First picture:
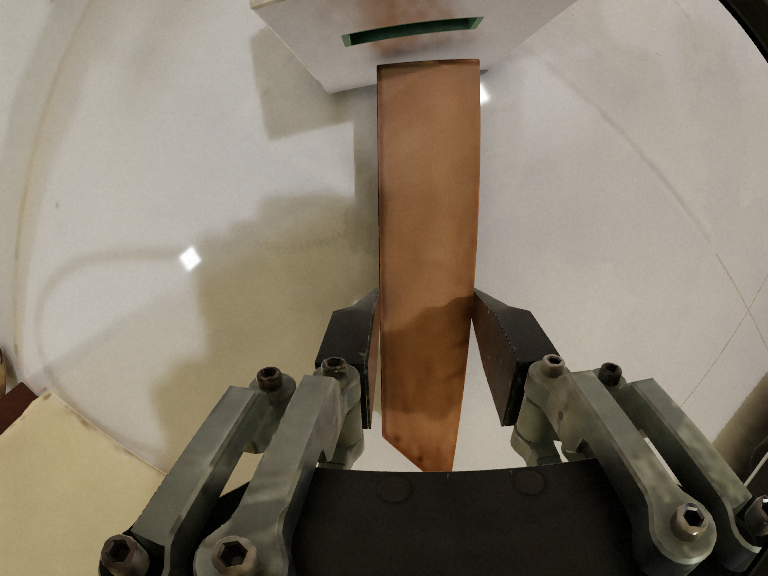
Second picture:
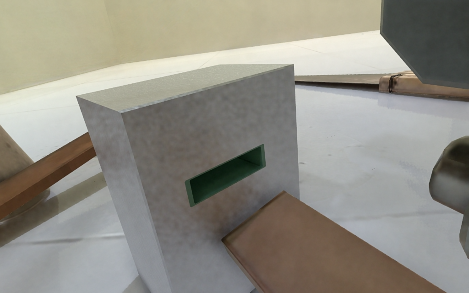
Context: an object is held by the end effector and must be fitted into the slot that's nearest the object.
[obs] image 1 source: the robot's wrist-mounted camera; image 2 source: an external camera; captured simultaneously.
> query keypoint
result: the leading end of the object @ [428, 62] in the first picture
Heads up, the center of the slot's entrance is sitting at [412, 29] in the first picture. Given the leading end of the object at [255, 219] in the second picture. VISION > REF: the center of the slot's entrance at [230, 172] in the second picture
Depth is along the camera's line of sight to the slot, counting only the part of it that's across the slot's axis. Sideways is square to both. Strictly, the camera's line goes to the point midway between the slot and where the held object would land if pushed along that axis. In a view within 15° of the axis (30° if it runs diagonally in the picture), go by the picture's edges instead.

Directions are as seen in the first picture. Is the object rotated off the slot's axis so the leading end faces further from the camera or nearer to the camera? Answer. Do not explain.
Further
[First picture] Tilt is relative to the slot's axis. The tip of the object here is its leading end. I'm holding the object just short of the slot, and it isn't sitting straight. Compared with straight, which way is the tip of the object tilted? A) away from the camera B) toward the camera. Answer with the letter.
A
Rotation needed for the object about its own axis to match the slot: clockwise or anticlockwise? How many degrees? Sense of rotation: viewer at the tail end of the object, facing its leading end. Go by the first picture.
Clockwise, 14°
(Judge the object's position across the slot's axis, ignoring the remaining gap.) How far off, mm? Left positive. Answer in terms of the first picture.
-2.6 mm
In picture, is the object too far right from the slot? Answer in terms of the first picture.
Yes
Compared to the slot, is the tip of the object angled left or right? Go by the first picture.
Right.
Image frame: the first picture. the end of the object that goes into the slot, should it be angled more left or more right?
left
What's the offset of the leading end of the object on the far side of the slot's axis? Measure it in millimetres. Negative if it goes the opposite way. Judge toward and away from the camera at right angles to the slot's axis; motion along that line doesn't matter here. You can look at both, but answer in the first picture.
24.3
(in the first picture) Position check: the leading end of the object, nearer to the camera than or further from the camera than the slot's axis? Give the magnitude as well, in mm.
Further, 24.3 mm
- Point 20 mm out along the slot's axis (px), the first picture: [427, 95]
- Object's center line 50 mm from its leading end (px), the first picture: [429, 205]
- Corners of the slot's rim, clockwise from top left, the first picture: [348, 34], [477, 17], [469, 29], [351, 45]
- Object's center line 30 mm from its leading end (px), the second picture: [307, 264]
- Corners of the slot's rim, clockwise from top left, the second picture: [189, 180], [260, 146], [262, 167], [194, 204]
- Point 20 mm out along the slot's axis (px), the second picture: [268, 190]
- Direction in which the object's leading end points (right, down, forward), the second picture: [-0.50, -0.27, 0.82]
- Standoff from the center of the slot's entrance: 4.3 mm
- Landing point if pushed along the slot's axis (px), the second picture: [248, 215]
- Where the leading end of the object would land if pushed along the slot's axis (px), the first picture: [426, 50]
